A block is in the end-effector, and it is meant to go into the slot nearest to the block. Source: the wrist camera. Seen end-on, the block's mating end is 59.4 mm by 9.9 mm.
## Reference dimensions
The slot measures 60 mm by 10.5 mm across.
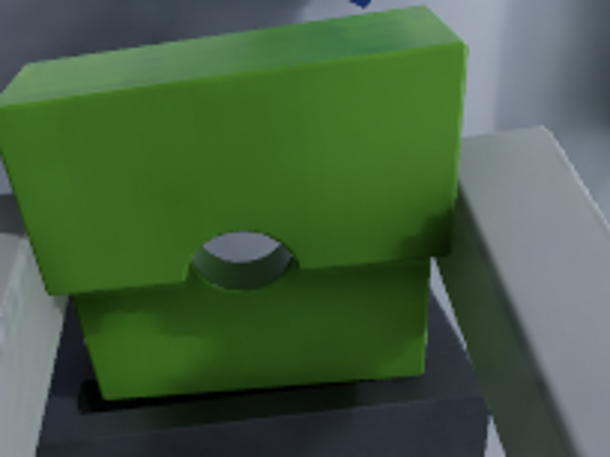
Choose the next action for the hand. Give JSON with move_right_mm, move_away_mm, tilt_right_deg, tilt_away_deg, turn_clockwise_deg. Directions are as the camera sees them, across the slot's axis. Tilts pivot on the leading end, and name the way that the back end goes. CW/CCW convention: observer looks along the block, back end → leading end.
{"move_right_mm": -5.5, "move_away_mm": 0.3, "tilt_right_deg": 0, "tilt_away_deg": 2, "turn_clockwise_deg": -3}
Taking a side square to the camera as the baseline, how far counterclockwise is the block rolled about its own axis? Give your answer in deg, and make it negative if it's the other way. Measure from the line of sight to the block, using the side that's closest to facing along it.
-3
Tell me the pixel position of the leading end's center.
(258, 371)
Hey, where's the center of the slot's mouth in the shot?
(230, 379)
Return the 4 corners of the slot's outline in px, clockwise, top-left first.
(81, 381), (381, 344), (395, 378), (74, 415)
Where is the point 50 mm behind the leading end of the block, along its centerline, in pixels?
(226, 115)
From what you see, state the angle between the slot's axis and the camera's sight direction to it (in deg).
51°
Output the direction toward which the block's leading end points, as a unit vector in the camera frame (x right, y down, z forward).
[0.15, 0.80, 0.58]
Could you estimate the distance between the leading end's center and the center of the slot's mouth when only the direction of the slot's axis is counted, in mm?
1.4 mm
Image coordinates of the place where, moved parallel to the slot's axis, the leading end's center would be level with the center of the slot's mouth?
(258, 376)
